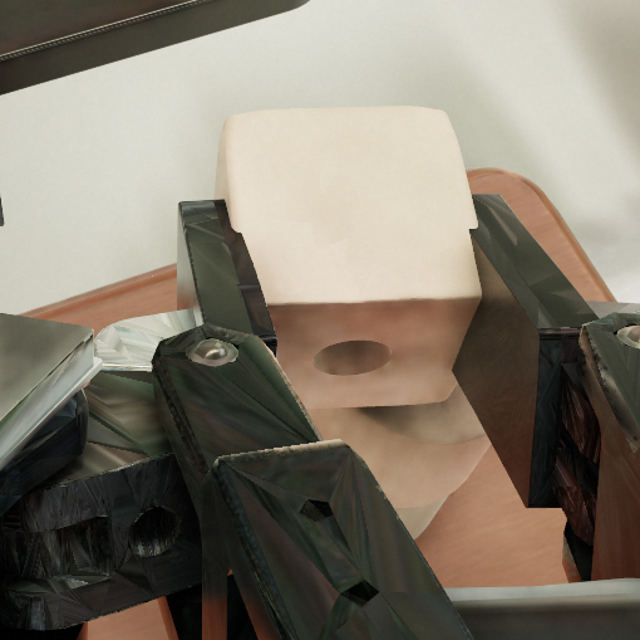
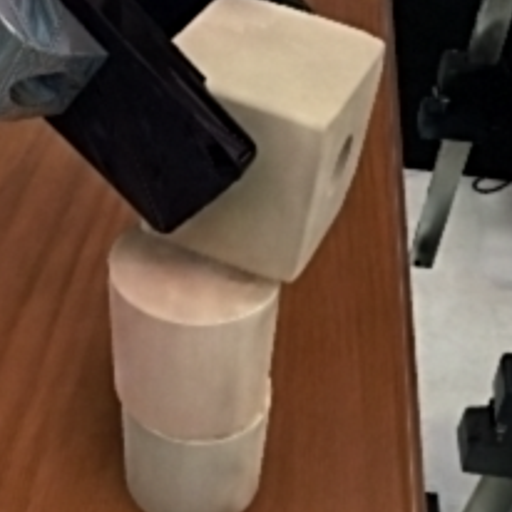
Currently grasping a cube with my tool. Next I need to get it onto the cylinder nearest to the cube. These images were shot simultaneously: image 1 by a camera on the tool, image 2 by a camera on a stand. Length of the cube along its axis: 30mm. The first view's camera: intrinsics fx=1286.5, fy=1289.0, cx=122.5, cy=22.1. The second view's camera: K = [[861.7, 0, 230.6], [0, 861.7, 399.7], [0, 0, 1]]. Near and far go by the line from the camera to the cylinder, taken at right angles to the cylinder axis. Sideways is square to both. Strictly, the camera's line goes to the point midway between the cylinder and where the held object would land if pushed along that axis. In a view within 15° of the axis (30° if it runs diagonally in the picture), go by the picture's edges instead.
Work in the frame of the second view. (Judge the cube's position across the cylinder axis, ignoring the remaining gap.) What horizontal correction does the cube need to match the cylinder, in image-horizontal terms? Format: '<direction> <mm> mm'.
left 8.1 mm
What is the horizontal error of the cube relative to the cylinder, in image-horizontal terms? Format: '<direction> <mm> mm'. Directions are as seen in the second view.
right 8.1 mm
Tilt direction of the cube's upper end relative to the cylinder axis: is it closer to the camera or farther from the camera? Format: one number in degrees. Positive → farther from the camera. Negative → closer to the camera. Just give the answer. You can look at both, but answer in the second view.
-1
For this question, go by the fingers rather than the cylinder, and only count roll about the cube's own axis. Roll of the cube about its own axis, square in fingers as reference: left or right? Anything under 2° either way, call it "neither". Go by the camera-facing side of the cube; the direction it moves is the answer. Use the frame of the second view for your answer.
neither
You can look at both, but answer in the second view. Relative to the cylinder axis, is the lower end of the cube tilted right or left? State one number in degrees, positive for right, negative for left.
-2
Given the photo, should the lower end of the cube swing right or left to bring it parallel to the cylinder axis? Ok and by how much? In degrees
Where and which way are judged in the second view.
2° right
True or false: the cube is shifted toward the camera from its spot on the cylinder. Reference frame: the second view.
False
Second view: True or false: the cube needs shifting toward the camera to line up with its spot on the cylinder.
True
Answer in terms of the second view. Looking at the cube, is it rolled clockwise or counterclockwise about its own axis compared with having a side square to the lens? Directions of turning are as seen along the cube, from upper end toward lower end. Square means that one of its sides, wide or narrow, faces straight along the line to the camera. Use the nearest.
Clockwise
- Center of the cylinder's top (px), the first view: x=425, y=340
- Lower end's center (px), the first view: x=323, y=313
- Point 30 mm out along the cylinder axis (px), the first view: x=471, y=235
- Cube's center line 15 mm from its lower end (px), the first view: x=337, y=259
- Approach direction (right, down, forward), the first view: [0.00, 0.61, 0.79]
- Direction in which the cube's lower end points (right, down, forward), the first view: [0.00, 0.64, 0.76]
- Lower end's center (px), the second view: x=248, y=212
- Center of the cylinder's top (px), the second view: x=195, y=262
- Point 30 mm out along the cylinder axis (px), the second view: x=205, y=96
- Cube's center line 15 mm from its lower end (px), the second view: x=259, y=137
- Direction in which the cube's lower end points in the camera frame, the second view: [-0.11, 0.64, 0.76]
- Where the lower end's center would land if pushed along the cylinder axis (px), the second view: x=247, y=222
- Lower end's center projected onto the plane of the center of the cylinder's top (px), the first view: x=322, y=320
